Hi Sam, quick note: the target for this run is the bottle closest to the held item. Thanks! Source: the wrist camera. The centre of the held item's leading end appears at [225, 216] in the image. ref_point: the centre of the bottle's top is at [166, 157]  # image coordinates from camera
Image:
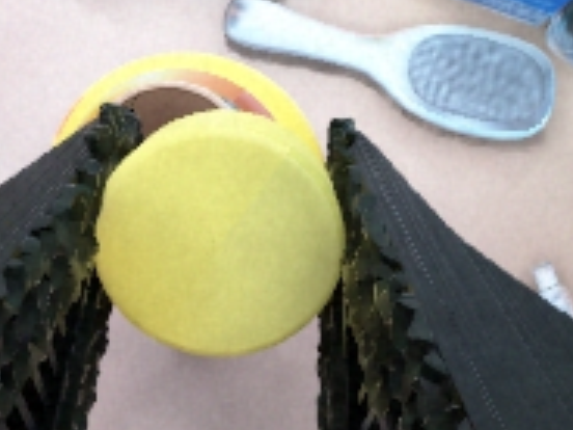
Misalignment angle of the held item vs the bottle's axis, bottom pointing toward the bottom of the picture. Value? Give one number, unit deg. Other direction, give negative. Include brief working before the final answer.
Bottom at [225, 216]
10 mm back along its center line: [220, 234]
If it were straight, that would be at [225, 213]
The difference has a component of 20.6 px toward the bottom of the picture
At about 7.75 px/mm, that's 20.6 / 7.75 = 2.7 mm
Its tail end leans asin(2.7 / 10) = 16° that way, so its bottom points toward the top of the picture
So: -16
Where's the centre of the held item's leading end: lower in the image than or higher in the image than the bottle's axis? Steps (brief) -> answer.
Bottom at [225, 216], bottle at [166, 157]
Gap along the axis ≈ 11.5 mm
Pushed straight on, it lands at [225, 219]
Its miss has a component of 60.6 px toward the bottom of the picture
Scale that way ≈ 6.19 px/mm
Offset = 60.6 / 6.19 = 9.8 mm
So: Lower
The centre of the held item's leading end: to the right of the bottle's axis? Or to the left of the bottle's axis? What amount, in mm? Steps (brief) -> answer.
Bottom at [225, 216], bottle at [166, 157]
Gap along the axis ≈ 11.5 mm
Pushed straight on, it lands at [225, 219]
Its miss has a component of 59.3 px right
Scale that way ≈ 6.44 px/mm
Offset = 59.3 / 6.44 = 9.2 mm
So: 9.2 mm right
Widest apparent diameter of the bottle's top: 158 px
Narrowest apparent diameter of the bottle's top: 150 px
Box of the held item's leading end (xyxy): [116, 110, 336, 315]
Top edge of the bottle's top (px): [169, 81]
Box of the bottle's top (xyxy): [89, 83, 245, 233]
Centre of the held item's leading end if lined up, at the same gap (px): [160, 147]
